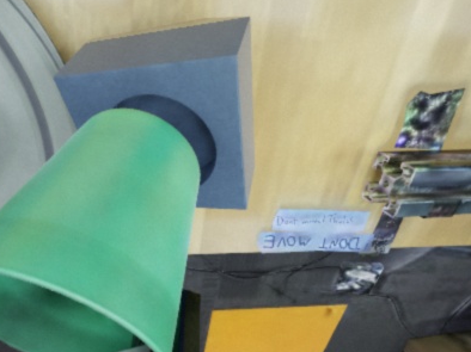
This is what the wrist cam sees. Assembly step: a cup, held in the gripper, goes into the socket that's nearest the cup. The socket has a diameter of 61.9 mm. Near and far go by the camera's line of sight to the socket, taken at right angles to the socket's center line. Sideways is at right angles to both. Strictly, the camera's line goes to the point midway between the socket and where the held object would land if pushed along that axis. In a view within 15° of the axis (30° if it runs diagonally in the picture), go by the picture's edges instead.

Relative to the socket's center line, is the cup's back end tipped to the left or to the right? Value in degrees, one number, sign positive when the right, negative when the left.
0
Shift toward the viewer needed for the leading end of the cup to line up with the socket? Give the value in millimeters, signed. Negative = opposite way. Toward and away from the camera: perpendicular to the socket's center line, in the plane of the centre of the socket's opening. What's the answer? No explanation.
-12
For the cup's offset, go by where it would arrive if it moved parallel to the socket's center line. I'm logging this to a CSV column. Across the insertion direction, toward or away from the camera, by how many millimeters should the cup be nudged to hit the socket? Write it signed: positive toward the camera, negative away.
-12
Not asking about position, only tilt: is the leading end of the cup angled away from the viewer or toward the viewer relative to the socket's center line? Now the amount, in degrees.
0°
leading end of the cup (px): (138, 165)
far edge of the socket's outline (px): (140, 185)
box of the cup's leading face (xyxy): [79, 106, 200, 209]
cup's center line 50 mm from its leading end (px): (95, 251)
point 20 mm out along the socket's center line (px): (146, 175)
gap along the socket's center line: 28 mm
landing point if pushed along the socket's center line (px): (156, 129)
